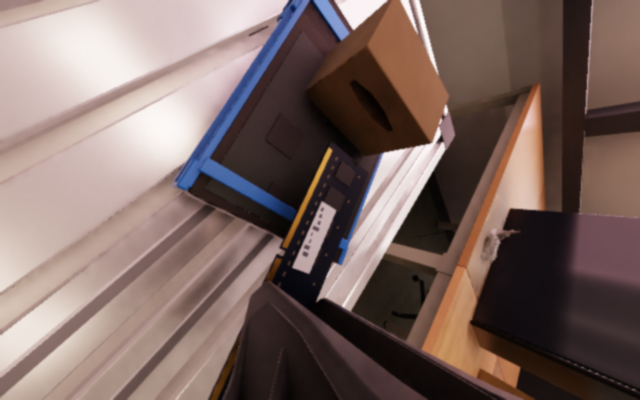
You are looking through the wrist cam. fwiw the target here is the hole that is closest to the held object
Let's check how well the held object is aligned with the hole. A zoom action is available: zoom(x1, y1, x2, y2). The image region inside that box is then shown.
zoom(160, 10, 490, 340)
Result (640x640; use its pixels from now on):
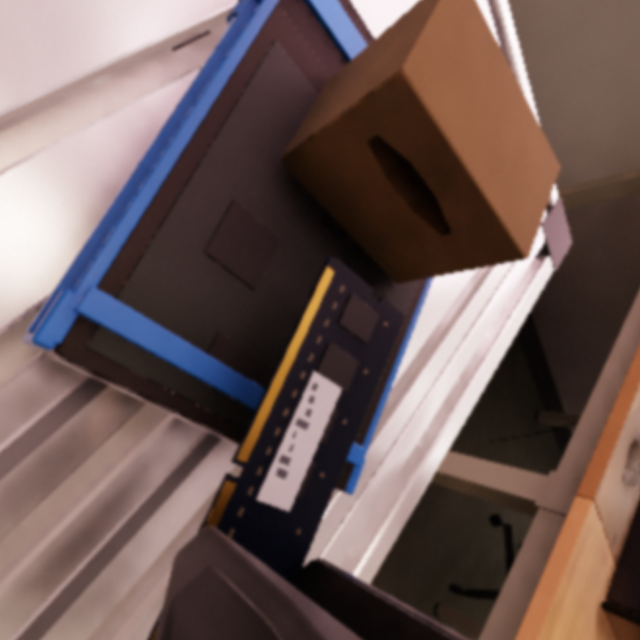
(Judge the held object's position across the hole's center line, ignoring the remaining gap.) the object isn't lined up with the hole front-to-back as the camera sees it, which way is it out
back, away from the camera
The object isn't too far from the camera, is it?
Yes, it is.
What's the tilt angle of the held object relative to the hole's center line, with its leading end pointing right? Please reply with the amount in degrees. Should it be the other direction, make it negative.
-2
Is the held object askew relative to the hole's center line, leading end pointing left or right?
left
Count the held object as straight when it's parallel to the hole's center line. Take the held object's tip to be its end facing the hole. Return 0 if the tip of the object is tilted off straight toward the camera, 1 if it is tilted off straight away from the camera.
0
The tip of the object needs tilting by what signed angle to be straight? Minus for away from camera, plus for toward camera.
-5°
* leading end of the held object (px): [369, 287]
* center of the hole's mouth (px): [413, 189]
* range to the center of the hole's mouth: 12.5 cm
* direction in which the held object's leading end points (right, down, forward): [0.40, -0.89, 0.21]
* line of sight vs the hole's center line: 47°
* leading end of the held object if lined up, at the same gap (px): [373, 271]
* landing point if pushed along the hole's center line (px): [406, 209]
